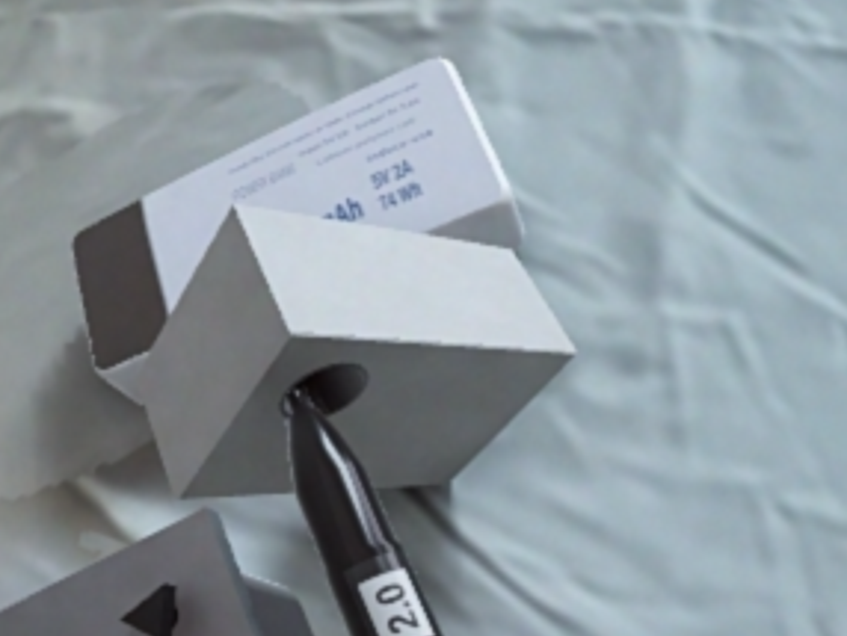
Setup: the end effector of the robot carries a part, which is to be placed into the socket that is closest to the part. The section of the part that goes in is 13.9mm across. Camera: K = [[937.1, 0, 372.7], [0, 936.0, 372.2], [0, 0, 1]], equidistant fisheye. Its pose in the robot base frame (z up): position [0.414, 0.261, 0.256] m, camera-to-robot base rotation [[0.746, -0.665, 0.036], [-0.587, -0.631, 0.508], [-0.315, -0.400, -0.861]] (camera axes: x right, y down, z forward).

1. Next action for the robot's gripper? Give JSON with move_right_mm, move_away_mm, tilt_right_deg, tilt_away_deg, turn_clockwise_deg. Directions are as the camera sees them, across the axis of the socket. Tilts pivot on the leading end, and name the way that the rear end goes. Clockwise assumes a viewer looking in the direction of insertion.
{"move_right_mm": 5.7, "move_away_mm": 12.0, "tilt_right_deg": 1, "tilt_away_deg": -3, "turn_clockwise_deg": 0}
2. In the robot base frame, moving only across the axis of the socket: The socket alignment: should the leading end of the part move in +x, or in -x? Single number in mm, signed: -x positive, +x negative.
-3.2
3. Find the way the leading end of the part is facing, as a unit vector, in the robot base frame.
[0.27, 0.96, 0.06]
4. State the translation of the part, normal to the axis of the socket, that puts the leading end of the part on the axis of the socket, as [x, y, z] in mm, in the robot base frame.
[3.2, -0.8, -12.9]
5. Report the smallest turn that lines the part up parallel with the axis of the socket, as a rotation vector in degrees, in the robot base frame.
[-3, 1, 1]
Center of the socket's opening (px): (324, 393)
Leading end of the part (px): (291, 388)
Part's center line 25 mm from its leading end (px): (338, 500)
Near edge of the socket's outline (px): (315, 372)
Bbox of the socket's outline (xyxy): [284, 366, 364, 418]
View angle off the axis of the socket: 60°
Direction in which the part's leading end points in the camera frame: [-0.38, -0.81, 0.45]
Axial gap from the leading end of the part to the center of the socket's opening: 3.0 mm
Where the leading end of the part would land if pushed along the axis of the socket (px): (286, 376)
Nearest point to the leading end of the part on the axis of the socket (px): (329, 404)
